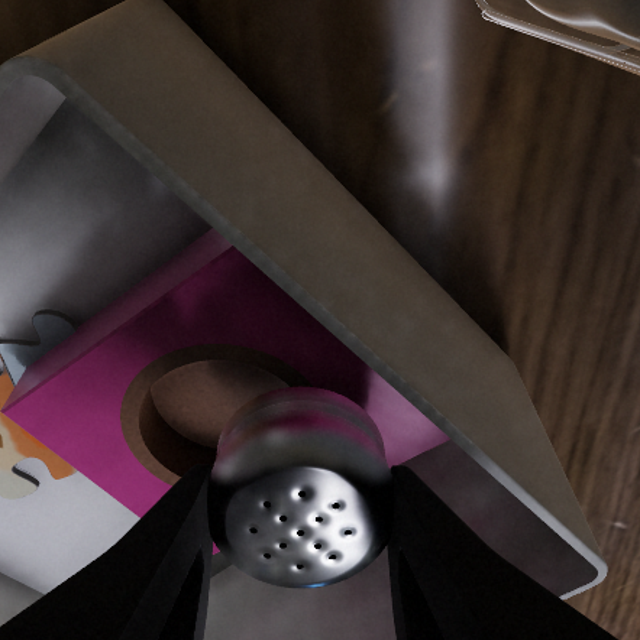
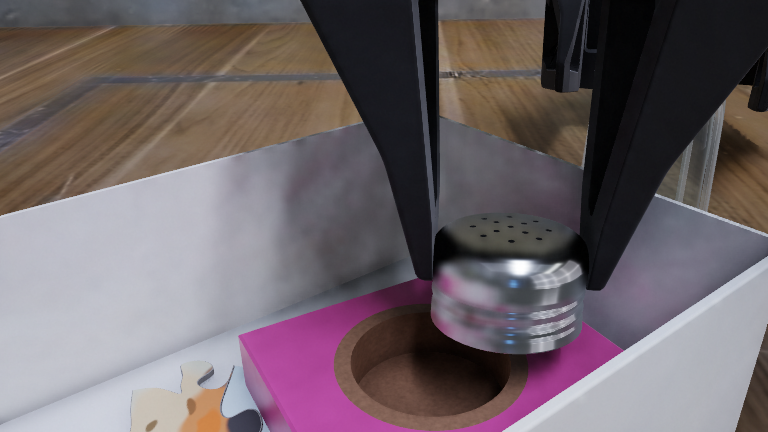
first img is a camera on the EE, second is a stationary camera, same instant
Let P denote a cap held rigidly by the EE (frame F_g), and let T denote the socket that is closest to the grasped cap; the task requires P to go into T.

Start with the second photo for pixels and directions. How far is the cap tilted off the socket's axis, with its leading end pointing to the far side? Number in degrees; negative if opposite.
-9
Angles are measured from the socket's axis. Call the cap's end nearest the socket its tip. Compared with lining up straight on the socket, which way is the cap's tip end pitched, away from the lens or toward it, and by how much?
Toward the lens, 9°
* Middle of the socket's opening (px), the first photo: (224, 429)
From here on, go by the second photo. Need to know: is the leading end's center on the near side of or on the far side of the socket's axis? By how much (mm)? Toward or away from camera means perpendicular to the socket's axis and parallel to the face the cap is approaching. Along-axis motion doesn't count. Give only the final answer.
Far side, 3 mm
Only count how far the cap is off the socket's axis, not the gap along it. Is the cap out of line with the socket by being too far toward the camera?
No
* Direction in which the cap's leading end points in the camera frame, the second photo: [0.00, 0.95, 0.31]
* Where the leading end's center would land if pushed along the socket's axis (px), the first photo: (300, 421)
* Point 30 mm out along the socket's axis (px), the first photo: (207, 542)
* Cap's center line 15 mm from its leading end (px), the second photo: (509, 254)
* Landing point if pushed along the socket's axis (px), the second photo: (501, 357)
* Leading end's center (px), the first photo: (300, 459)
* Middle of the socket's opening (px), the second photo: (430, 358)
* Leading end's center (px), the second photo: (504, 316)
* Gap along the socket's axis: 11 mm
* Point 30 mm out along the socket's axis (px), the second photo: (431, 246)
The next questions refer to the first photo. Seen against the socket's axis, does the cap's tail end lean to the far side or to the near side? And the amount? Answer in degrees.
Near side, 9°
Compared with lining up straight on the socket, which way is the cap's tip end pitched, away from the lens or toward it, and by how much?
Away from the lens, 9°
